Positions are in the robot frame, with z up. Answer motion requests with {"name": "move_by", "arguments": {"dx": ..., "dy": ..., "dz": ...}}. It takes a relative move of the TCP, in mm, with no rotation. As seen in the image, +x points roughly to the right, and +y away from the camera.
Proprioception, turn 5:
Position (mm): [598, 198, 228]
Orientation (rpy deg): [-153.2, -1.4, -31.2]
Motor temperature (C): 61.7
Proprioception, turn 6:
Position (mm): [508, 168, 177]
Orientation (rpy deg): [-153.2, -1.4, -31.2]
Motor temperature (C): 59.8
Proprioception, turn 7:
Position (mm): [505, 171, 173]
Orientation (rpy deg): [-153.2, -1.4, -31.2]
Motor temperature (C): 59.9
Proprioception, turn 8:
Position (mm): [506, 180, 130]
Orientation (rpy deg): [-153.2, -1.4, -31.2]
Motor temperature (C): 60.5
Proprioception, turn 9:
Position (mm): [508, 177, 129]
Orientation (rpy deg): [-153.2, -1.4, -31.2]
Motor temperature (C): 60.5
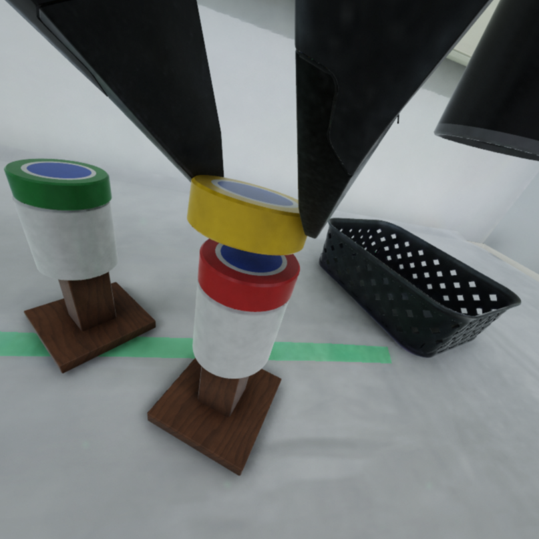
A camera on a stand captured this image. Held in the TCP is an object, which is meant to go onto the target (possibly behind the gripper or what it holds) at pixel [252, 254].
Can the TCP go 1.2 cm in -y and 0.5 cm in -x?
{"name": "move_by", "arguments": {"dx": -5, "dy": -12, "dz": 0}}
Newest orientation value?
[-153.2, -1.4, -31.2]
